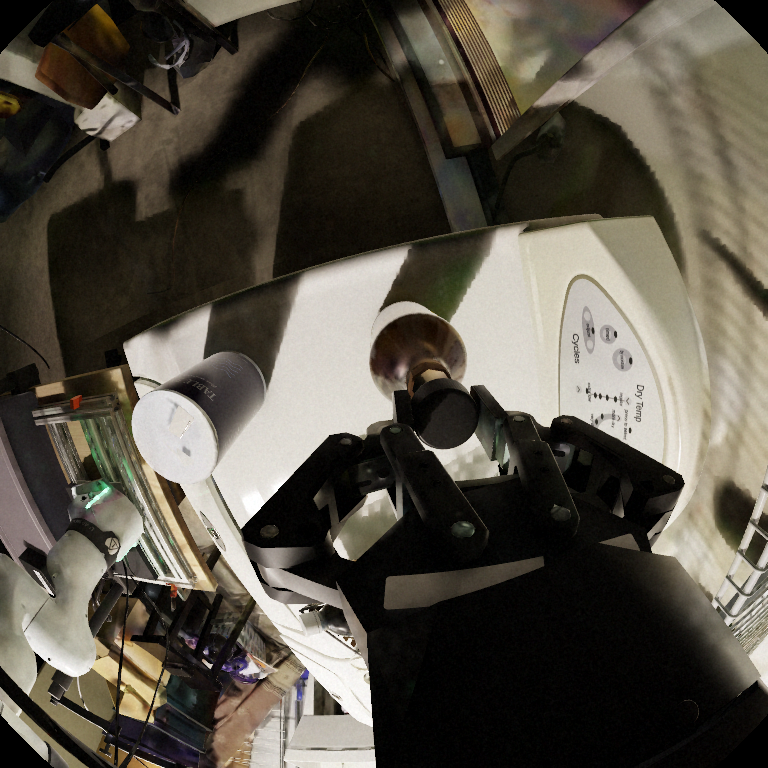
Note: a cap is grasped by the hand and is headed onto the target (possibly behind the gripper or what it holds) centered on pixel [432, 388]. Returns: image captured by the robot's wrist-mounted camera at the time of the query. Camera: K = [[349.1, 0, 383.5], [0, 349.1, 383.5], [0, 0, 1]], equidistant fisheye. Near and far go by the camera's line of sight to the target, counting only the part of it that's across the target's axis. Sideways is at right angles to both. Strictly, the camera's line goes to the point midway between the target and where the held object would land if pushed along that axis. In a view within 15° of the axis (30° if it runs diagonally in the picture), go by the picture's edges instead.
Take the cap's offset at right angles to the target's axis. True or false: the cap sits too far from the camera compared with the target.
True
